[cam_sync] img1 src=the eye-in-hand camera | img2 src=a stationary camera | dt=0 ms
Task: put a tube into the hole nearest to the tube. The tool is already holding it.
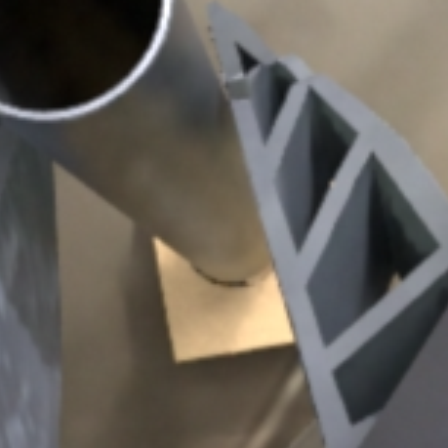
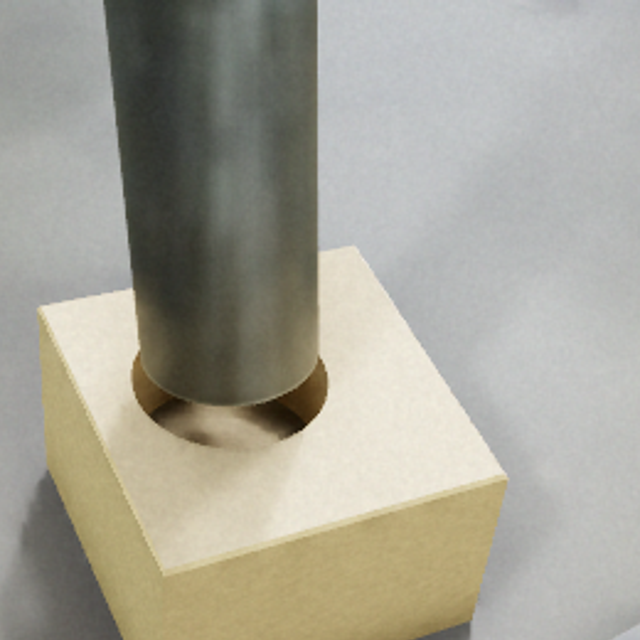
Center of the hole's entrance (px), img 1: x=234, y=235
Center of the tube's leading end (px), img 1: x=232, y=234
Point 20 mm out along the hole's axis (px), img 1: x=231, y=233
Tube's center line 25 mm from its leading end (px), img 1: x=219, y=218
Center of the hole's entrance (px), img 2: x=231, y=377
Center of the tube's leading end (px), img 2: x=230, y=351
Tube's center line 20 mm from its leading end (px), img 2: x=223, y=217
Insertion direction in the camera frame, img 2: [-0.20, 0.68, 0.71]
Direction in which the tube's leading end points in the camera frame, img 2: [-0.10, 0.75, 0.66]
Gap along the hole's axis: 4.6 mm
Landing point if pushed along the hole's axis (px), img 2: x=229, y=377
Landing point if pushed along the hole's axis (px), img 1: x=233, y=234
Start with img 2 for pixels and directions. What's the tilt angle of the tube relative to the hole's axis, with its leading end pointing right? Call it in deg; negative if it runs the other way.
5
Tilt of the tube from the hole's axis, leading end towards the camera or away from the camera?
Towards
